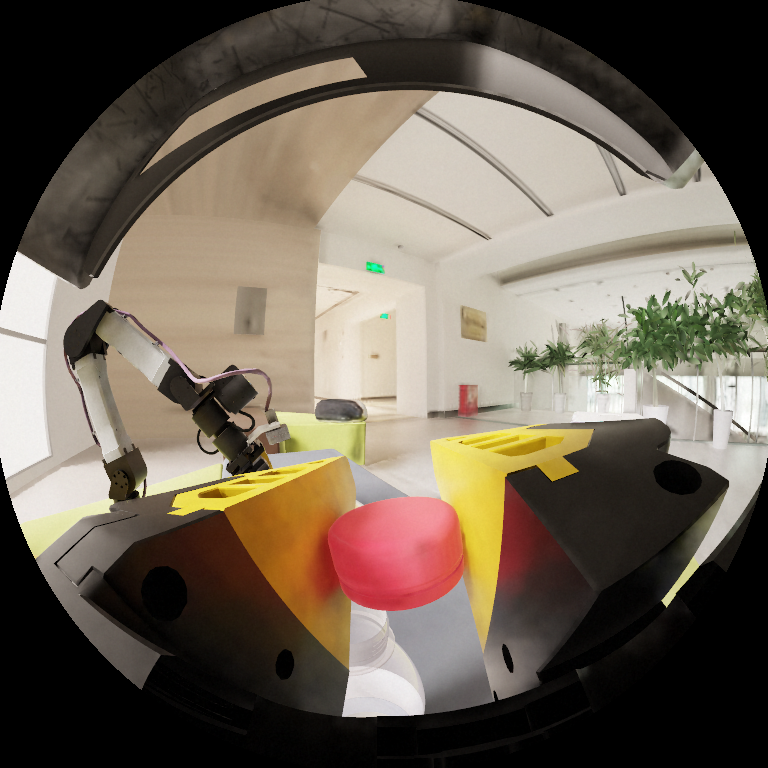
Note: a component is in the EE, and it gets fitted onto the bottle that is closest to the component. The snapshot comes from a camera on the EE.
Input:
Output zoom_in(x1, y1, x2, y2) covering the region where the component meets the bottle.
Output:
zoom_in(220, 390, 590, 760)
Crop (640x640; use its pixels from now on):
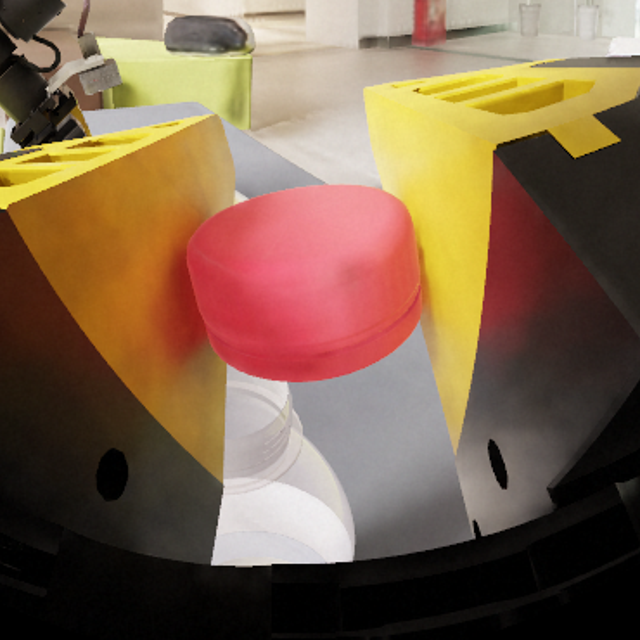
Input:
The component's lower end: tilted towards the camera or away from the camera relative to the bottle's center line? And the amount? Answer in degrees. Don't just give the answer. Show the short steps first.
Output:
Lower end at (314,315)
10 mm back along its center line: (303,260)
If it were straight, that would be at (316,263)
The difference has a component of 5.1 px away from the camera
At about 3.94 px/mm, that's 5.1 / 3.94 = 1.3 mm
Its rear end leans asin(1.3 / 10) = 7° that way, so its lower end points towards the camera
So: 7° towards
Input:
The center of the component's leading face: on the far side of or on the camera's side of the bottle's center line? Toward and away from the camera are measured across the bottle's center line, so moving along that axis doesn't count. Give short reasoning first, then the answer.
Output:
Lower end at (314,315), bottle at (218,397)
Gap along the axis ≈ 30.9 mm
Pushed straight on, it lands at (309,429)
Its miss has a component of 35.0 px towards the camera
Scale that way ≈ 3.76 px/mm
Offset = 35.0 / 3.76 = 9.3 mm
So: Camera's side
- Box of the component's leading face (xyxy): [209, 266, 422, 383]
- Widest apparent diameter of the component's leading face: 215 px
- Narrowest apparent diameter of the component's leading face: 113 px
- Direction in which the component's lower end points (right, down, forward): [0.17, 0.98, -0.10]
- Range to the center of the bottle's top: 10.2 cm
